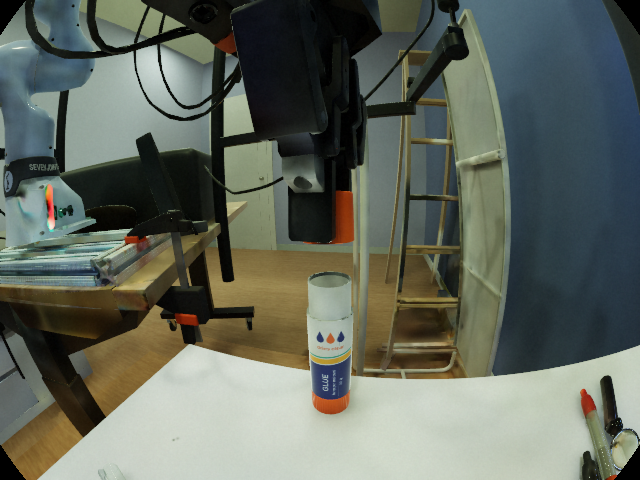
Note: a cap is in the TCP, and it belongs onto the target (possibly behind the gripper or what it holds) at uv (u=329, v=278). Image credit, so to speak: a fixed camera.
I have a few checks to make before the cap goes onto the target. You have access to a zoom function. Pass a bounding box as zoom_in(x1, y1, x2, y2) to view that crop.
zoom_in(270, 200, 370, 300)
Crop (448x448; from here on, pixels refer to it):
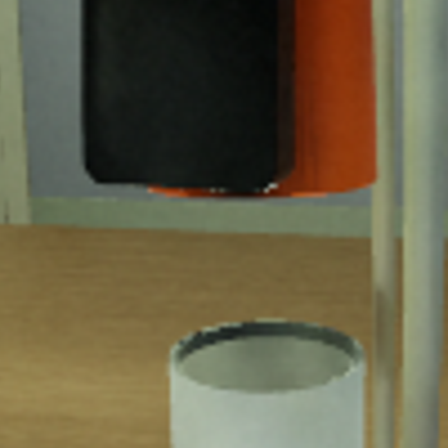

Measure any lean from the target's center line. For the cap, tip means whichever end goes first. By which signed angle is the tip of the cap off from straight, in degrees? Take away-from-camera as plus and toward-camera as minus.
-6°

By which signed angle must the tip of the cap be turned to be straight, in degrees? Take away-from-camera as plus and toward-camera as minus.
+6°

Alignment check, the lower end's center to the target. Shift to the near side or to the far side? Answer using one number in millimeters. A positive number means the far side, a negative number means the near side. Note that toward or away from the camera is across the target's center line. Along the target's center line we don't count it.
+0.1

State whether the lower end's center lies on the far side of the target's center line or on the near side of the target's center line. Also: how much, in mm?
0.1 mm to the near side

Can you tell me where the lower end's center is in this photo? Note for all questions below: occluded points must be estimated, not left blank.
[260, 182]

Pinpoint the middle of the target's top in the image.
[266, 353]

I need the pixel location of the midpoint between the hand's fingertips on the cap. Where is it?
[238, 169]

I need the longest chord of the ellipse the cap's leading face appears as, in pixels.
235

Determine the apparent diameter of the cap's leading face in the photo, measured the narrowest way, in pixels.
30

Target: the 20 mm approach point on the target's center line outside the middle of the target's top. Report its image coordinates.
[263, 194]

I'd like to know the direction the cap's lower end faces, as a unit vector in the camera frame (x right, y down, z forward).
[0.03, 0.99, 0.12]

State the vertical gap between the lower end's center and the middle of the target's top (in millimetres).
21.5

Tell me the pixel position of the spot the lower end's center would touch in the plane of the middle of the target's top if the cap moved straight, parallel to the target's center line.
[263, 354]

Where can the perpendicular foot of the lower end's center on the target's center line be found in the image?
[263, 182]
